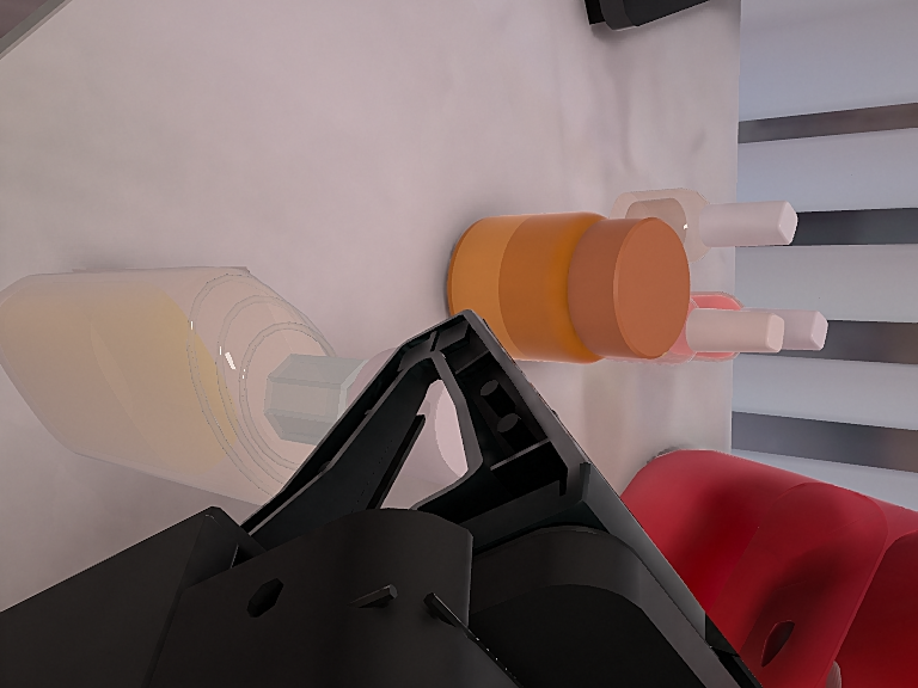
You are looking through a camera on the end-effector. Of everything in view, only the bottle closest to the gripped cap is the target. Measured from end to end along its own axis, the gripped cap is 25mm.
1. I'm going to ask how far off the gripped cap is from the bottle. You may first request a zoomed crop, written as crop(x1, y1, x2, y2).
crop(240, 280, 490, 530)
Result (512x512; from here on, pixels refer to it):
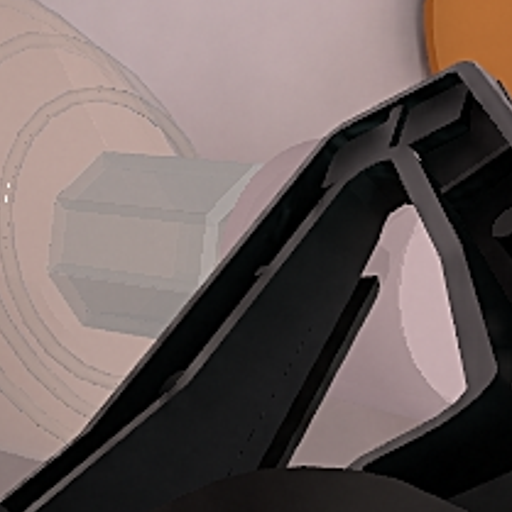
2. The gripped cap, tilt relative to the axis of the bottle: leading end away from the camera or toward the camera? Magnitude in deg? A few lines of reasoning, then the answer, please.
If it were straight, the gripped cap would be seen about 45° from end-on
It's seen about 34° from end-on
Its rear end leans 45 - 34 = 11° toward the camera, so its leading end points away from the camera
Final answer: Away, 11°
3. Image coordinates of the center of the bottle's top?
x=272, y=259
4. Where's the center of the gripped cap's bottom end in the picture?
x=329, y=265
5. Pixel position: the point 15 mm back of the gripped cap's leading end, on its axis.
x=439, y=279
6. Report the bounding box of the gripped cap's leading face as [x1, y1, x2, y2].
[219, 137, 431, 392]
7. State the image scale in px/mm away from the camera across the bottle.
8.9
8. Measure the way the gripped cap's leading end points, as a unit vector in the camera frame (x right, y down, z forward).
[-0.61, -0.02, 0.80]
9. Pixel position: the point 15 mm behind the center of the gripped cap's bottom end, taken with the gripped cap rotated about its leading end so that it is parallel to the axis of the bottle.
x=465, y=282
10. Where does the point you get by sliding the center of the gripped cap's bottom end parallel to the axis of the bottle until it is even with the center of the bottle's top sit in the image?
x=294, y=260
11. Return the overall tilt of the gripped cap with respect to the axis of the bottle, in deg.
10°
